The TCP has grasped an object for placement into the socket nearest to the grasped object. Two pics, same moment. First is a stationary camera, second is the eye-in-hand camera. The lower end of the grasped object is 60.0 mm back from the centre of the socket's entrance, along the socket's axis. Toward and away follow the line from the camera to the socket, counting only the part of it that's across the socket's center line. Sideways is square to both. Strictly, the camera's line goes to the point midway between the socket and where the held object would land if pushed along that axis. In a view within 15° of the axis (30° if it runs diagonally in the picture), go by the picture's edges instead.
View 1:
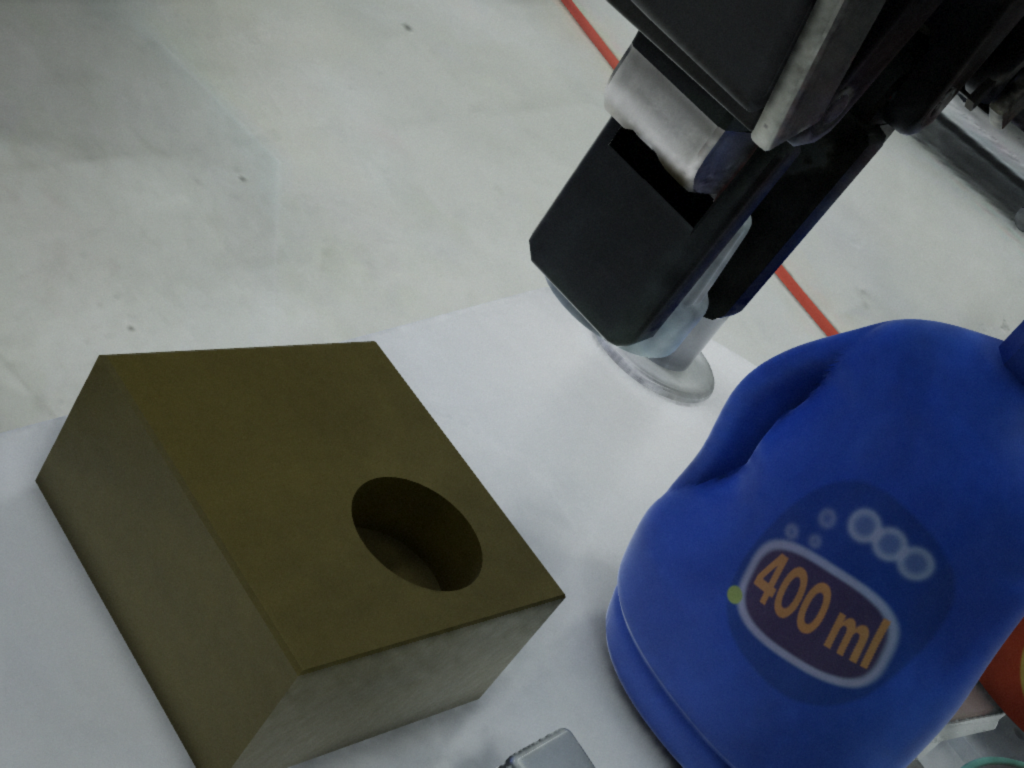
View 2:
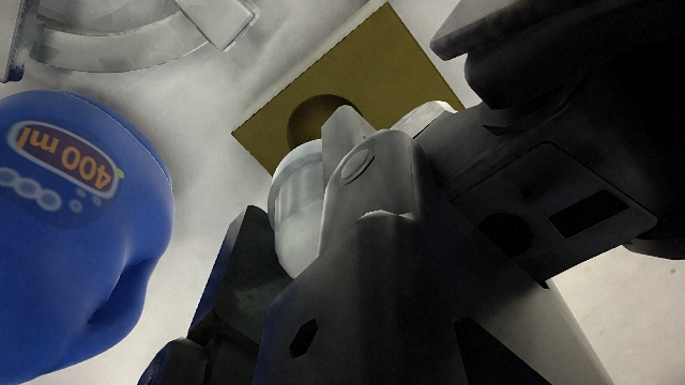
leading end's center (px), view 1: (609, 302)
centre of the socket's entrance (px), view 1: (418, 532)
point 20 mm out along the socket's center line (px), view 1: (474, 455)
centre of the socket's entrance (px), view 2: (326, 134)
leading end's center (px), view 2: (328, 192)
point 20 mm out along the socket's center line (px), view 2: (327, 155)
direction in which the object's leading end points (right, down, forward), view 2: [-0.04, -0.40, 0.92]
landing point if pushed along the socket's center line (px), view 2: (325, 116)
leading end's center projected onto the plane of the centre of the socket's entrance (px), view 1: (418, 556)

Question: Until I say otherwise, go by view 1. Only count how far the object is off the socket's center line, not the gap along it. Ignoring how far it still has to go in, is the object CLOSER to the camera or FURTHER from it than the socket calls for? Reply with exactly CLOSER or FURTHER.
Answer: CLOSER

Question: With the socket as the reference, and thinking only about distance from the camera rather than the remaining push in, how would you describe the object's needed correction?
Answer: Further from the camera

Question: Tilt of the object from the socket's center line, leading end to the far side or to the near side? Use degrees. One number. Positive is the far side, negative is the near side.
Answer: 1

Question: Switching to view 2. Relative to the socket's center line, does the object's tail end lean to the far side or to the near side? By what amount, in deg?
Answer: 1° to the near side

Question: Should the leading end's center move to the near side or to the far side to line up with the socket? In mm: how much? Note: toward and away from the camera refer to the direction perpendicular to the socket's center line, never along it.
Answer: 6.0 mm to the far side

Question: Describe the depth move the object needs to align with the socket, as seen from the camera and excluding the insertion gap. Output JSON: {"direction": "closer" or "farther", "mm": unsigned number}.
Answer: {"direction": "farther", "mm": 6.0}
